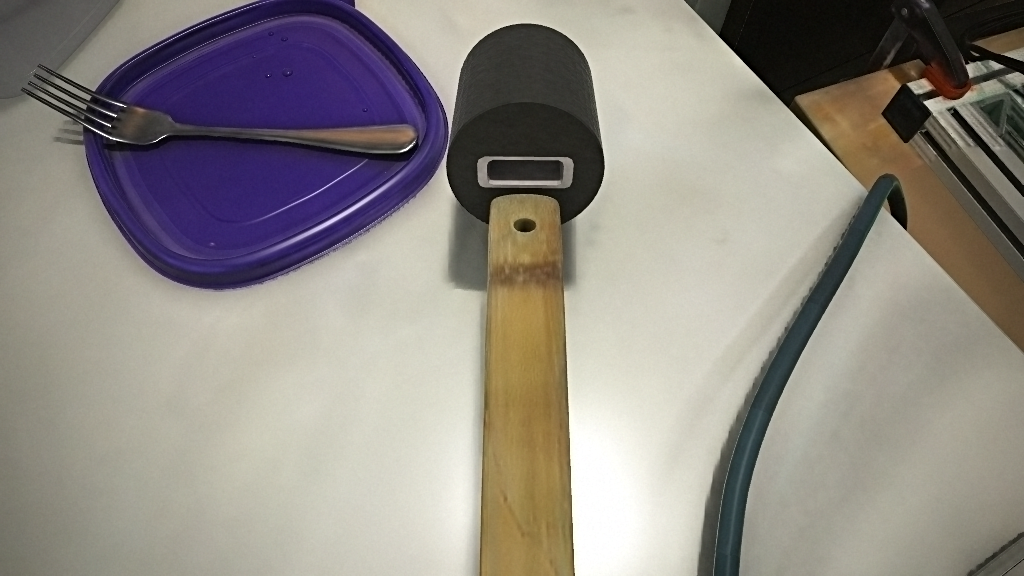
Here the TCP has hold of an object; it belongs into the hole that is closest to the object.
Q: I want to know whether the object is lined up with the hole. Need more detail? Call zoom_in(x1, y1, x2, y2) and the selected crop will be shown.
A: zoom_in(420, 130, 670, 380)
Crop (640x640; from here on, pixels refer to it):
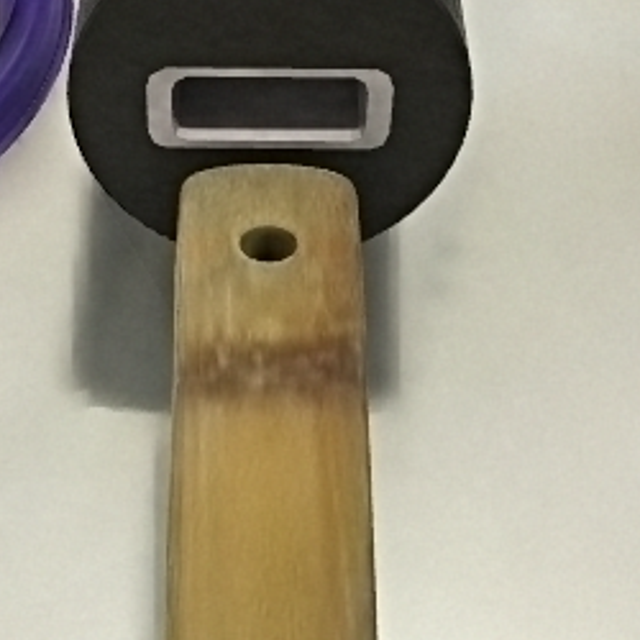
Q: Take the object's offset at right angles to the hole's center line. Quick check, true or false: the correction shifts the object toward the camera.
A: True
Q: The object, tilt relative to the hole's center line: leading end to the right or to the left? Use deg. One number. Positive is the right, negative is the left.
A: 0
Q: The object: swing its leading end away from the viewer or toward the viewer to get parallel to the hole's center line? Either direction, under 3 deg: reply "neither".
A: neither
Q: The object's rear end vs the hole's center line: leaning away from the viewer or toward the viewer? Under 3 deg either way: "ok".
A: ok
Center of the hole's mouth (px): [269, 109]
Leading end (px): [267, 181]
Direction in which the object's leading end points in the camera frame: [0.01, -0.70, 0.71]
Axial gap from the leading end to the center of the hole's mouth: 3.3 mm
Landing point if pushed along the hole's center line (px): [267, 167]
